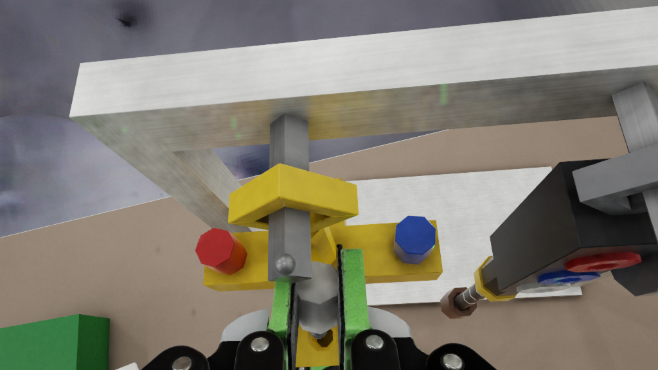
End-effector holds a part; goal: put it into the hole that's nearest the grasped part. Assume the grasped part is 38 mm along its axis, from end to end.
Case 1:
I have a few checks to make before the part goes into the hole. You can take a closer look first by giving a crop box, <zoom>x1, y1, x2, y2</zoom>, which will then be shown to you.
<zoom>270, 270, 370, 370</zoom>
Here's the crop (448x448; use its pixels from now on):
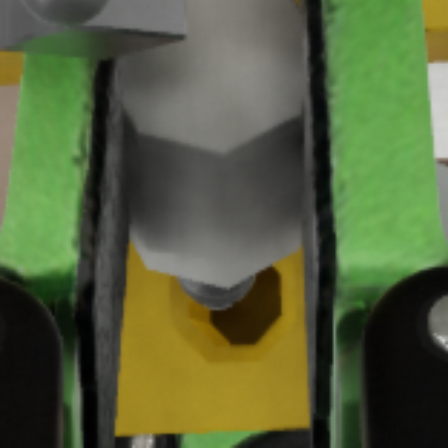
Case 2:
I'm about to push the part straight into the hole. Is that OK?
No. Tilt the part's rear end 6° to the left and 24° toward the bottom of the picture, pivoting on its leading end. Then guide it straight in.
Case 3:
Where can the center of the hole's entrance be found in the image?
[232, 295]
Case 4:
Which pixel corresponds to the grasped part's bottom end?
[217, 290]
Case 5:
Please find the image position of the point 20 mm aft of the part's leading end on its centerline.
[214, 174]
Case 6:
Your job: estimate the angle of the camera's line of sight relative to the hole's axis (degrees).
7°
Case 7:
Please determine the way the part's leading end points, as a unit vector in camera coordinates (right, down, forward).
[0.00, 0.71, 0.70]
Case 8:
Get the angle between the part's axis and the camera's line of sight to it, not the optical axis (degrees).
26°
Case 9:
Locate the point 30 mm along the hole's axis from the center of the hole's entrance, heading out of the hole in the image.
[189, 278]
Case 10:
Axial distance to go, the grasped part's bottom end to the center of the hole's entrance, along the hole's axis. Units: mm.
Can't tell exactly when looking along the axis: roughly 1 to 22 mm. A side view would help.
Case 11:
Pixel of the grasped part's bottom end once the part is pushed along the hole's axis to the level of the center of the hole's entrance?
[237, 298]
